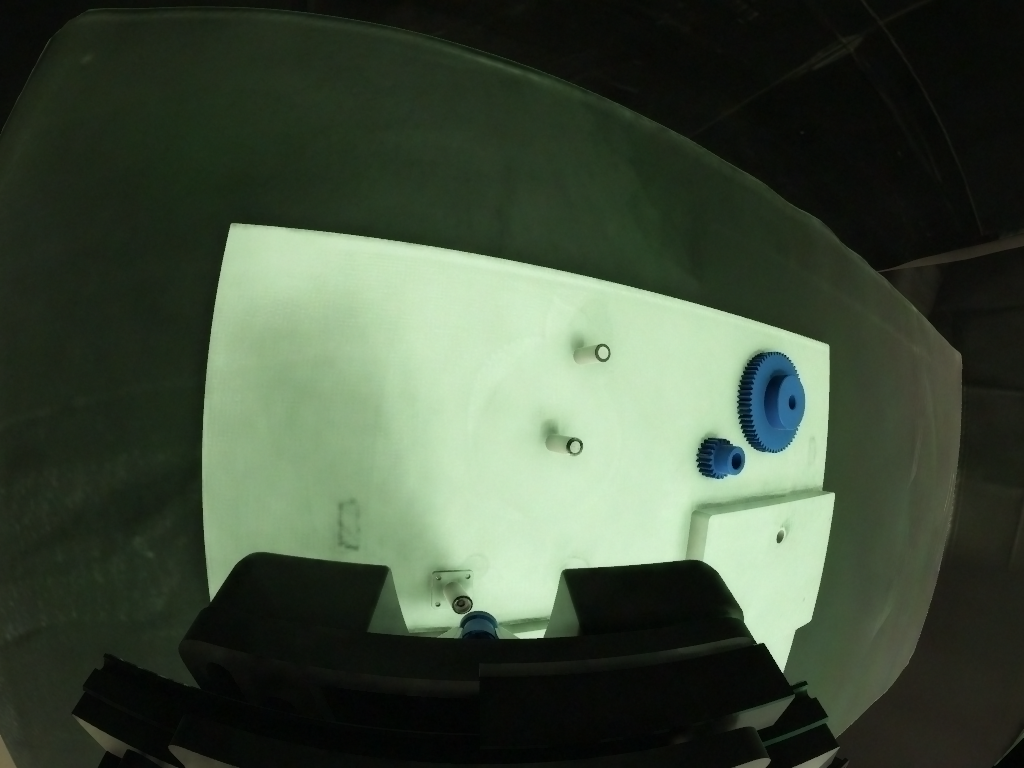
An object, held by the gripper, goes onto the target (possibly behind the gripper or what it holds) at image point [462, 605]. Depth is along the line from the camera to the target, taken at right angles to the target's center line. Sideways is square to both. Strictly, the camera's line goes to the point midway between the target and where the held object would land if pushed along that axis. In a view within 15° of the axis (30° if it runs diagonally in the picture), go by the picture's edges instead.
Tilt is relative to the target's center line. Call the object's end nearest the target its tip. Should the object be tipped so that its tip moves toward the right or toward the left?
Its tip should move toward the left.
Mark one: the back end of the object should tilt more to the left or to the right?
right
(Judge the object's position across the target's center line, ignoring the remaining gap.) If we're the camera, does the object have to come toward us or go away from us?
toward us
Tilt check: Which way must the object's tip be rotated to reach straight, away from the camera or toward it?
The tip must be rotated 10° toward the camera.
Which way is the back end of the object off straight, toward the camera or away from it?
Toward the camera, by 10°.
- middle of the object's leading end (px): (478, 626)
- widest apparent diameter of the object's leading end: 39 px
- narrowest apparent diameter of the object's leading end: 32 px
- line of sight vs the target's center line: 31 degrees
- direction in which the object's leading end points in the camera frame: [-0.06, 0.05, 1.00]
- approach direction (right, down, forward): [-0.37, 0.02, 0.93]
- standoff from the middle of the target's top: 9.7 mm
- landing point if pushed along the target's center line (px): (471, 615)
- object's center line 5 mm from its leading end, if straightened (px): (483, 632)
